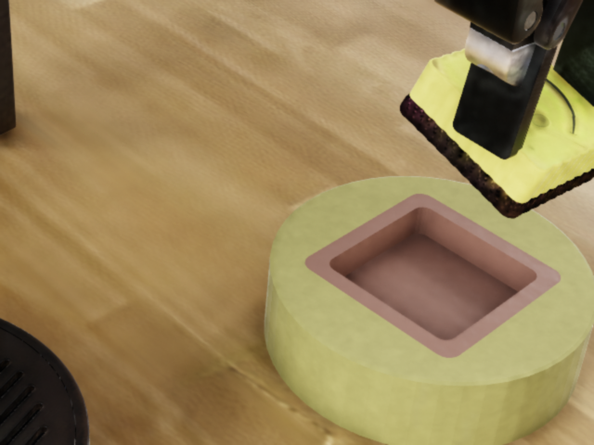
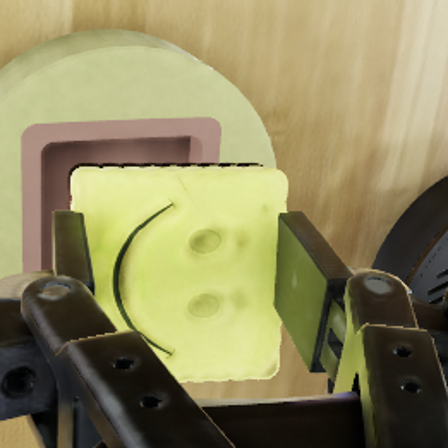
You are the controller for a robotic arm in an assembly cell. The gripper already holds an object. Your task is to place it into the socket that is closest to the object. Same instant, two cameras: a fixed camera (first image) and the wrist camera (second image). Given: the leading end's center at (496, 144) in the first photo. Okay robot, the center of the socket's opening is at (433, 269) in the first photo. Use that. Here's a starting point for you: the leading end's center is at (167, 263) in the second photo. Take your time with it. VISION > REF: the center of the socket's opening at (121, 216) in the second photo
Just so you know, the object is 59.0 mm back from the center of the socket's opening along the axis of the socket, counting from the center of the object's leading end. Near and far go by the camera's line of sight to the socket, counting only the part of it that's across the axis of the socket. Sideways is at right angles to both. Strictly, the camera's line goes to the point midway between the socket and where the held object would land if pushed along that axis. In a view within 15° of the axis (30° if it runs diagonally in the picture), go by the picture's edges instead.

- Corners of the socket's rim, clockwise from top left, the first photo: (324, 263), (422, 204), (542, 275), (446, 343)
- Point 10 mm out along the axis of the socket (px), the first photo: (437, 247)
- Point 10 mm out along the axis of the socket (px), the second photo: (128, 228)
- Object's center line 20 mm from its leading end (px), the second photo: (181, 279)
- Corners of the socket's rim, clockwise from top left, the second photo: (40, 142), (203, 135), (191, 280), (41, 293)
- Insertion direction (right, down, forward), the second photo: [-0.14, -0.41, 0.90]
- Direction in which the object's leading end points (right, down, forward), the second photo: [0.00, -0.12, 0.99]
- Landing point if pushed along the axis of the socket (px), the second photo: (115, 179)
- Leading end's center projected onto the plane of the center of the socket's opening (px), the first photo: (467, 285)
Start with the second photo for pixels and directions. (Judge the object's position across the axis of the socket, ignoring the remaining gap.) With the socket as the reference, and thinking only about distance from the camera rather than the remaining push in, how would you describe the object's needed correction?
Further from the camera
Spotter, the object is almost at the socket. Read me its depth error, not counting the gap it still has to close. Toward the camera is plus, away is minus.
+12.8 mm
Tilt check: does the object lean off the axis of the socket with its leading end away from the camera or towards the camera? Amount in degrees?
Away, 19°
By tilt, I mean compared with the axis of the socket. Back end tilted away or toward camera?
toward
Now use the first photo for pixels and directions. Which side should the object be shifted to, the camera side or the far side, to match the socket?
The far side, 5.1 mm.
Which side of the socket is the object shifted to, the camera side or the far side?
The camera side, 5.1 mm.
